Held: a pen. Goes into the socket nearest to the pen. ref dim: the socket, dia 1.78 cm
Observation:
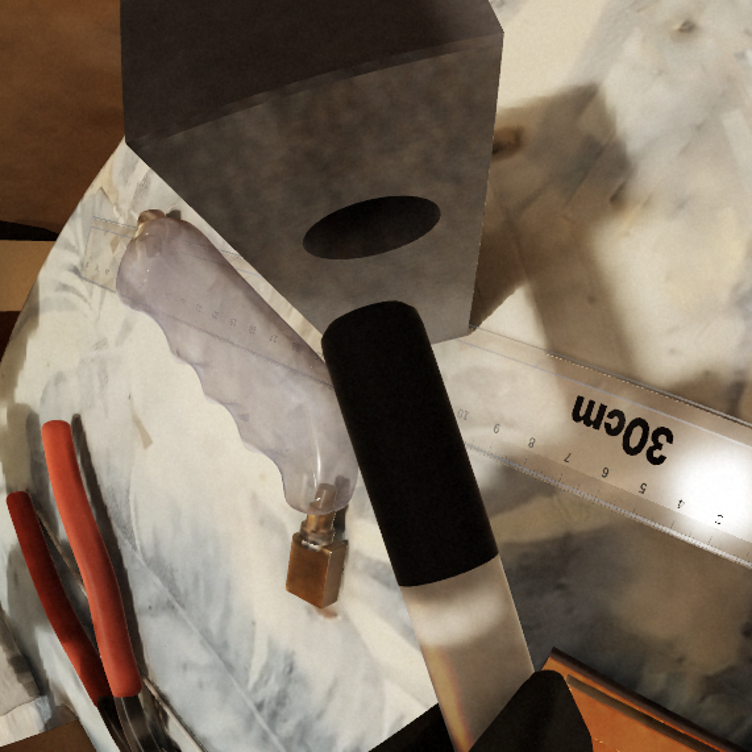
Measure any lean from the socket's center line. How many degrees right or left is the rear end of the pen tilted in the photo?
5° right.

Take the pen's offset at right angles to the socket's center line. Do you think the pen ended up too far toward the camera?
Yes

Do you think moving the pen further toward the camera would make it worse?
Yes

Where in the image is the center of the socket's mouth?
(372, 230)

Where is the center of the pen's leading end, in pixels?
(365, 317)

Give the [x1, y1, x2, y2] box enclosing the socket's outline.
[303, 195, 440, 259]

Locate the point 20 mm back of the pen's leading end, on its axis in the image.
(420, 480)

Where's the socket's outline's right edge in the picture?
(441, 214)

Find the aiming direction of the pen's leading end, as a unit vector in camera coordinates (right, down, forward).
[-0.31, -0.94, 0.15]

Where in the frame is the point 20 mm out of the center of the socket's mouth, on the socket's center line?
(411, 382)

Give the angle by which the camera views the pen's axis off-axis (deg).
75

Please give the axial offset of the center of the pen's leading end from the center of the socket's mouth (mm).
11.5

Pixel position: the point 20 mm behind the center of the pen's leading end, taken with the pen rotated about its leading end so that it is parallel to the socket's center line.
(405, 485)

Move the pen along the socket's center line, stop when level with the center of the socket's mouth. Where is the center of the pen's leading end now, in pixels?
(344, 229)
